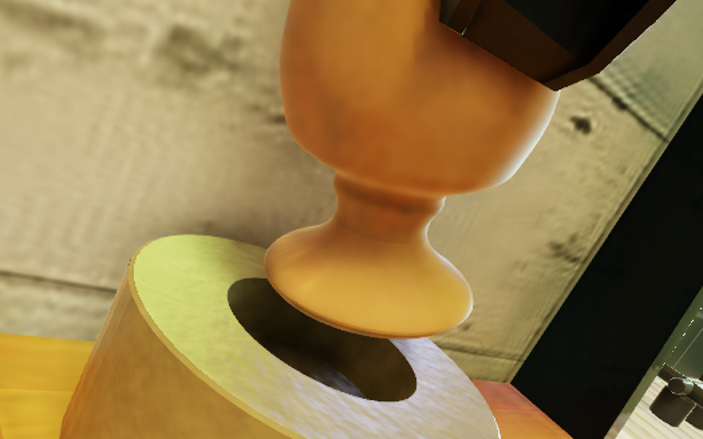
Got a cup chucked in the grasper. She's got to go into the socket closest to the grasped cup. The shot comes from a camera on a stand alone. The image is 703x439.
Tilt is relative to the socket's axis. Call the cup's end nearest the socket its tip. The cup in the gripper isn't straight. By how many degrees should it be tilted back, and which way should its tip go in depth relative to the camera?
12°, tip toward the camera

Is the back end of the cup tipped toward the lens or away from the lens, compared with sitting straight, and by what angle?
Toward the lens, 12°

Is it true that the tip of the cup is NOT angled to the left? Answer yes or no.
yes

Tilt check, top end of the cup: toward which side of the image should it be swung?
Right
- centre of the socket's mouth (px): (324, 333)
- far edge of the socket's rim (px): (340, 305)
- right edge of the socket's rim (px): (416, 386)
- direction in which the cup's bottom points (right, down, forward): [-0.18, 0.88, 0.43]
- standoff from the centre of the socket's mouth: 13.1 mm
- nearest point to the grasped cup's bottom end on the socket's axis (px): (353, 280)
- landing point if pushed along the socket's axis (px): (336, 337)
